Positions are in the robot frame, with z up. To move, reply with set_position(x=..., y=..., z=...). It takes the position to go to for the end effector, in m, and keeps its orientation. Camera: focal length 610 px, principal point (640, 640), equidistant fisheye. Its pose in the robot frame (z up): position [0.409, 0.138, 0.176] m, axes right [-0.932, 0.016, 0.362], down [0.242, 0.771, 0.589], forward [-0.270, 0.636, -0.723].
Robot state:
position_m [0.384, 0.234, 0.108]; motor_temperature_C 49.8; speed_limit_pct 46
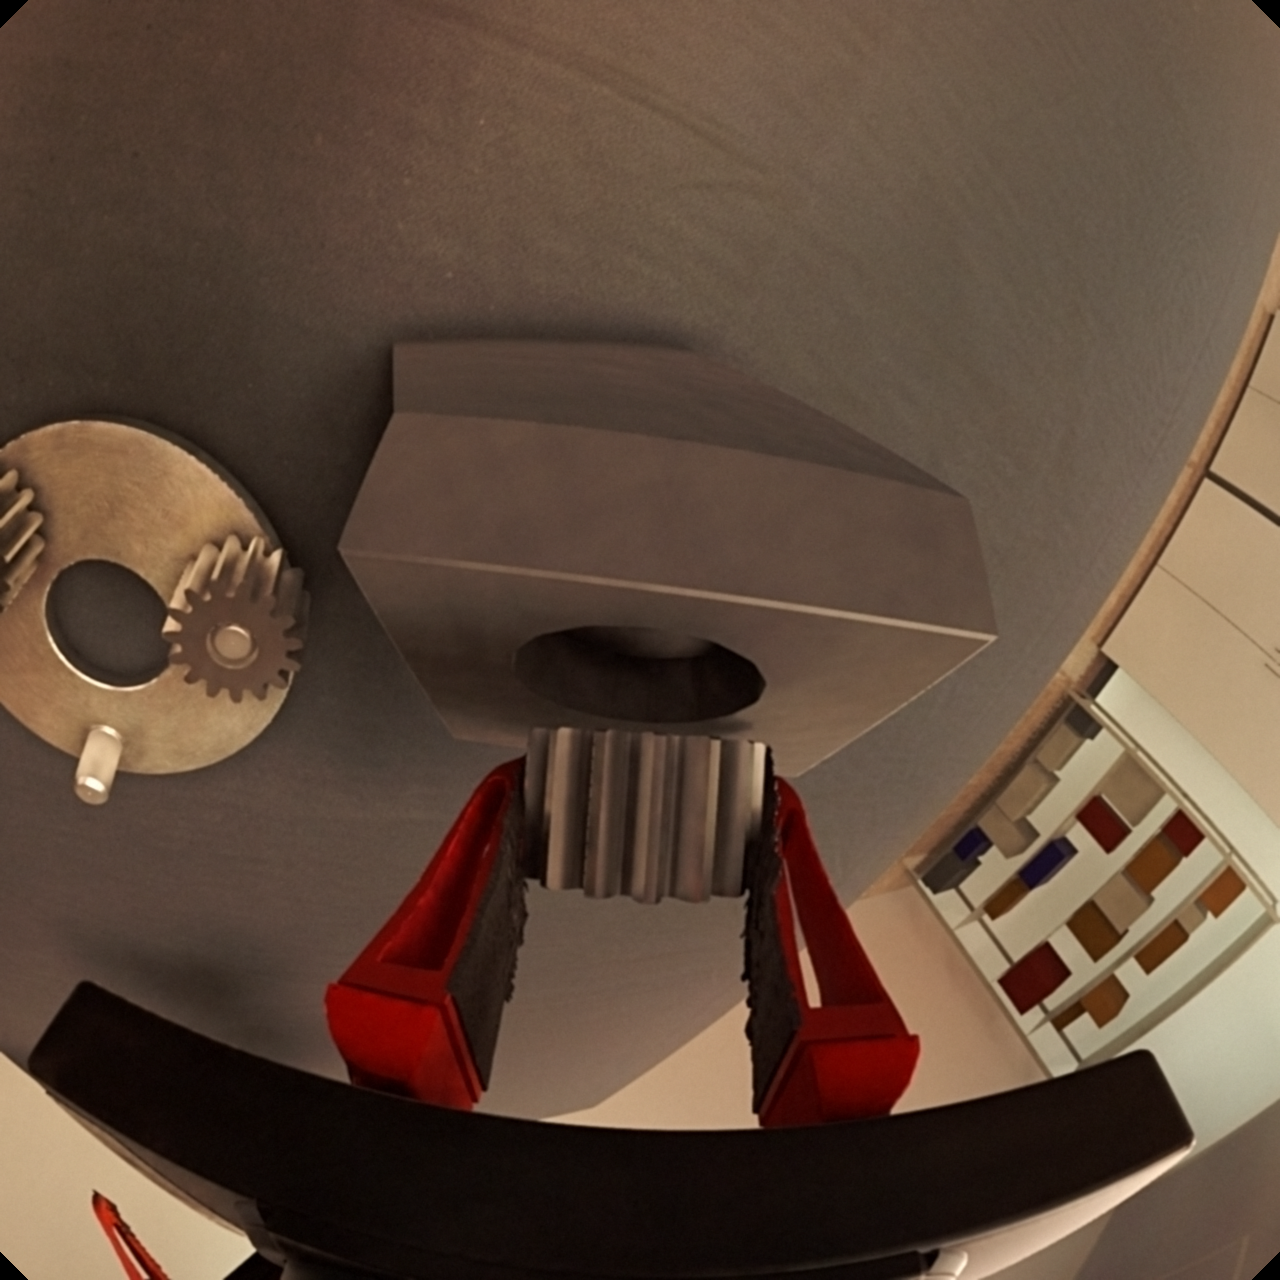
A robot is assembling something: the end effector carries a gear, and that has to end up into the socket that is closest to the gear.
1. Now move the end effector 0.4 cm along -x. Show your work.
Now at [0.384, 0.234, 0.108]
Move by [-0.004, 0.000, 0.000]
x: 0.384 - 0.004 = 0.380
y: 0.234 + 0.000 = 0.234
z: 0.108 + 0.000 = 0.108
Answer: set_position(x=0.380, y=0.234, z=0.108)
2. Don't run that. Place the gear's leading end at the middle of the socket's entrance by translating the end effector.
set_position(x=0.383, y=0.227, z=0.101)
